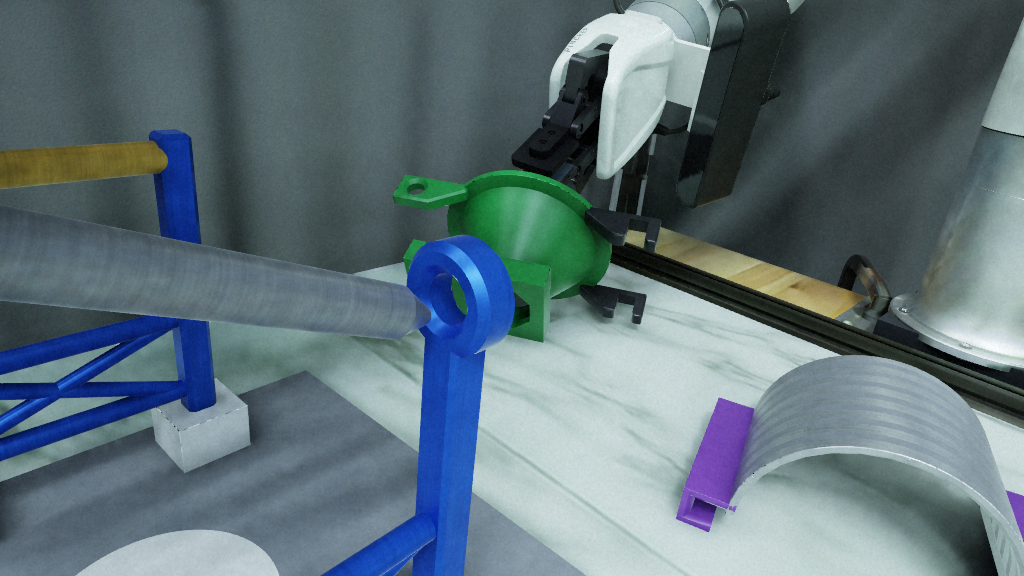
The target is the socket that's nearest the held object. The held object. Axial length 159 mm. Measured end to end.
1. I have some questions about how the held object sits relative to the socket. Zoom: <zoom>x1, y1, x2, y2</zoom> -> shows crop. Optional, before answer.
<zoom>320, 220, 530, 430</zoom>
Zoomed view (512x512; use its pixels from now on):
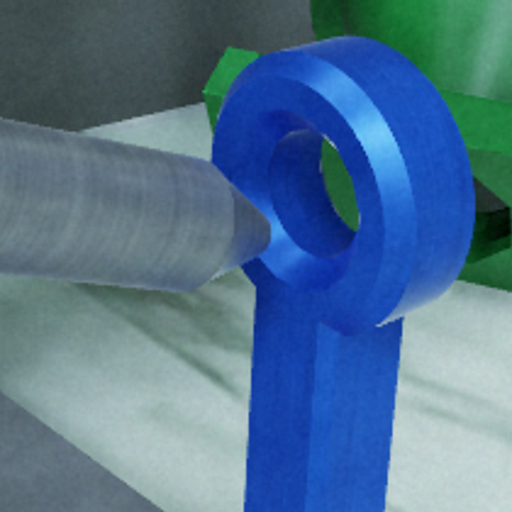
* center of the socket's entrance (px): [293, 201]
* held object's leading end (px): [256, 234]
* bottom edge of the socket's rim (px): [322, 284]
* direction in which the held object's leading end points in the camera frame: [0.57, 0.14, 0.81]
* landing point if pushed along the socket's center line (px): [288, 223]

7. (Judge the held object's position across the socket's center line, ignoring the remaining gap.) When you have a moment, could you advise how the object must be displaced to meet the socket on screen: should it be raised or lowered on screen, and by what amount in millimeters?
Raised, 1.9 mm

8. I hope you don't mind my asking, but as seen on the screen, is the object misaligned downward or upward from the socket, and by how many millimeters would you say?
Downward, 1.9 mm

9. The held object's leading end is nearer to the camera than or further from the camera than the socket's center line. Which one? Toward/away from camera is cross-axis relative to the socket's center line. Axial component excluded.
further

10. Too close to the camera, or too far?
Too far.

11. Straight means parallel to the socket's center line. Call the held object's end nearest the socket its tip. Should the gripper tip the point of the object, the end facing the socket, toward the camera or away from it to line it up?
Toward the camera

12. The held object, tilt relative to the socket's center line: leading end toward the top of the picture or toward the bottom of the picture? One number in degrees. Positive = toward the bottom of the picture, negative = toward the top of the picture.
18.9

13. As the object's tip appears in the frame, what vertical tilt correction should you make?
Tip tilted up
